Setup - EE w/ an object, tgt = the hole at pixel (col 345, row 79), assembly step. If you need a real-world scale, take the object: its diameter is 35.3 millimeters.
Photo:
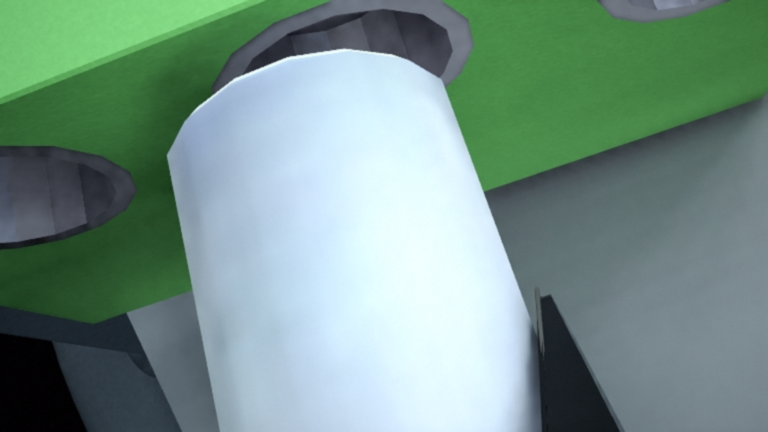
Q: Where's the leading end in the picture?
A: (309, 128)
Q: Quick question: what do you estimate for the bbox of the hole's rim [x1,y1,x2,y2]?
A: [235, 8, 450, 133]
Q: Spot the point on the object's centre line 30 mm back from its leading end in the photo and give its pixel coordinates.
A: (373, 355)
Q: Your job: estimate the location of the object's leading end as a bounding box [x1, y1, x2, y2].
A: [170, 40, 436, 193]
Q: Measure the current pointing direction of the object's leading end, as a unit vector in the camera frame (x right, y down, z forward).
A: [-0.27, -0.89, 0.37]
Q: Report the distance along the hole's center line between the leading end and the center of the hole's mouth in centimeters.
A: 1.8 cm
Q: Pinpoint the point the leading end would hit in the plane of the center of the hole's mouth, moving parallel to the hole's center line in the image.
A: (277, 8)
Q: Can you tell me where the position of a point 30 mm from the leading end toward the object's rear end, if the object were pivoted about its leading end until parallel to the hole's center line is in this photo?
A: (371, 358)
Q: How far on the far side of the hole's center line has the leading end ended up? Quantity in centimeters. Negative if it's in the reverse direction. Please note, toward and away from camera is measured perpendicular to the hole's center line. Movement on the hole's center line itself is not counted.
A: -2.3
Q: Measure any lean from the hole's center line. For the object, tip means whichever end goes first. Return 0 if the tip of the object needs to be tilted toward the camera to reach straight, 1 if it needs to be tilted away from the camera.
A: 0
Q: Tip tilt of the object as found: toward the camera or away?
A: As found, the tip is tilted 4° away from the camera.
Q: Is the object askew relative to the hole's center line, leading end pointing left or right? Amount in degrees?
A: Left, 1 degree
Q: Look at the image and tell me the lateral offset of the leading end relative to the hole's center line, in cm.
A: 2.4 cm
